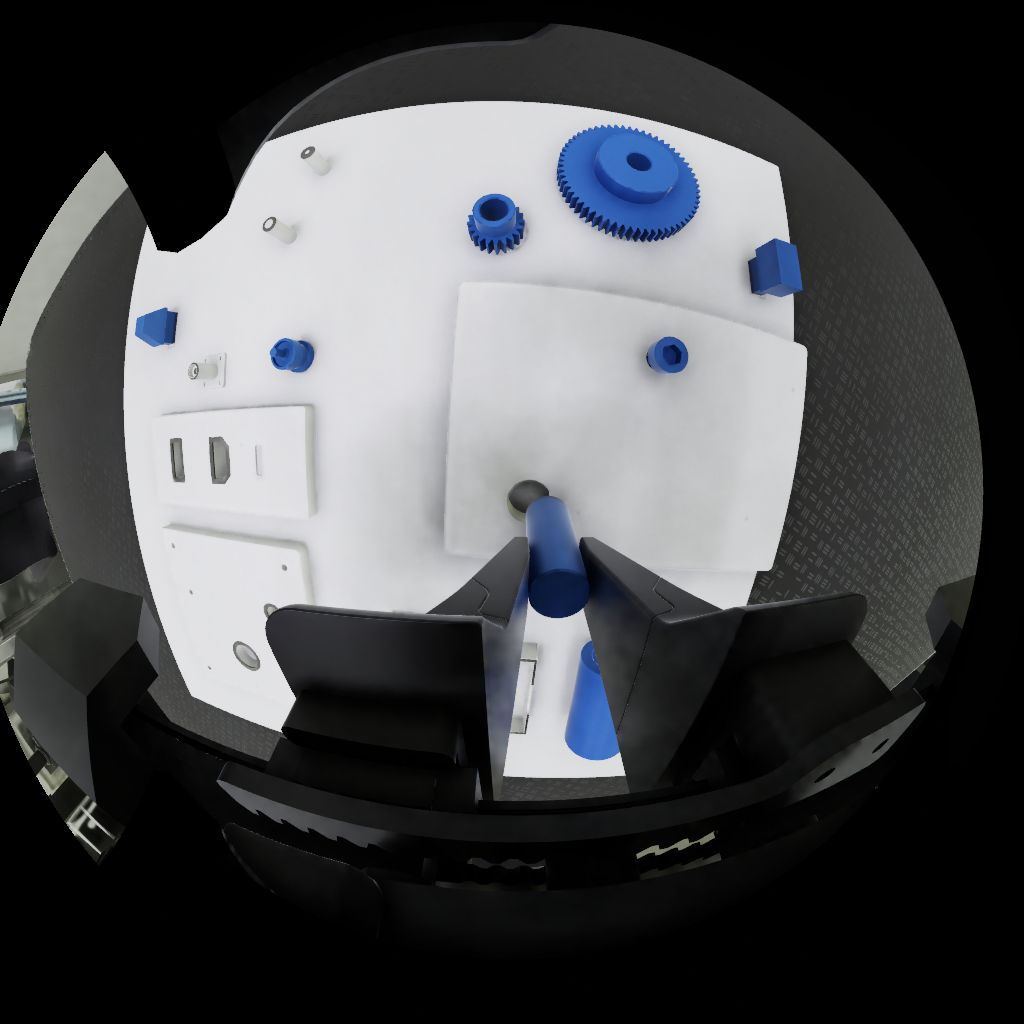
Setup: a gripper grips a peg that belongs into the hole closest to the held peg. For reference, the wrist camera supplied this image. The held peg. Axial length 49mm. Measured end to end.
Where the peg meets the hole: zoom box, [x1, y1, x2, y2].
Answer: [460, 450, 660, 650]
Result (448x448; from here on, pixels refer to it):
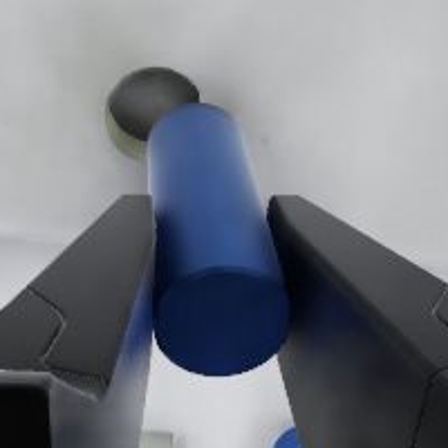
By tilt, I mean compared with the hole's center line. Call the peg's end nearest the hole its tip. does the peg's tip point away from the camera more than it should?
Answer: no
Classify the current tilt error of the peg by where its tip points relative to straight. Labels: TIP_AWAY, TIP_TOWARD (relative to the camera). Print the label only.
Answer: TIP_TOWARD
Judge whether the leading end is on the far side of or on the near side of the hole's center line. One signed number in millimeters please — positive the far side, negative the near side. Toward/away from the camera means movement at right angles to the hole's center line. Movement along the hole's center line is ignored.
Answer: +5.1
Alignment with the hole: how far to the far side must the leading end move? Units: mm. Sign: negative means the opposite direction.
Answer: -5.1
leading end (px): (195, 146)
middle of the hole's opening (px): (155, 116)
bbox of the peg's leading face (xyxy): [147, 101, 243, 189]
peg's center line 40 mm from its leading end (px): (217, 283)
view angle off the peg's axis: 25°
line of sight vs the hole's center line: 14°
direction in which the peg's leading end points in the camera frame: [0.02, -0.41, 0.91]
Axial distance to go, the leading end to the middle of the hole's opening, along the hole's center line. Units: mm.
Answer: Unclear when looking along the axis: roughly 0 to 14 mm. A side view would settle it.
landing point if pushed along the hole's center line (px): (193, 139)
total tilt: 8°
